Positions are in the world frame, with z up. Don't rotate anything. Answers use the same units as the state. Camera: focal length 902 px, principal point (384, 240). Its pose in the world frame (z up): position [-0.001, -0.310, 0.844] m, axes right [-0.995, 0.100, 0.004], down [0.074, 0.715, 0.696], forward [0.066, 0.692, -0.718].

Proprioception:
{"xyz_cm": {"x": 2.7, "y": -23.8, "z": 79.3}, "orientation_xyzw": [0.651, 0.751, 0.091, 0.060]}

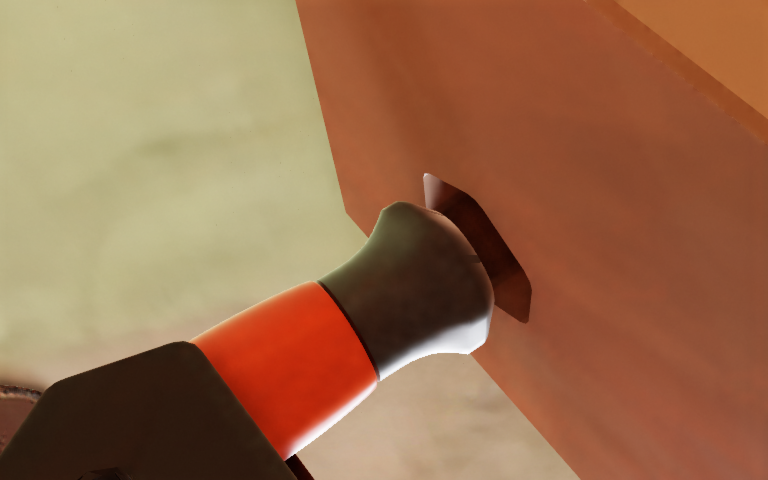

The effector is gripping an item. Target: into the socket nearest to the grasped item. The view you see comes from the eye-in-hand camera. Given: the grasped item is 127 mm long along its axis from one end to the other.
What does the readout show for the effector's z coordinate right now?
79.3 cm
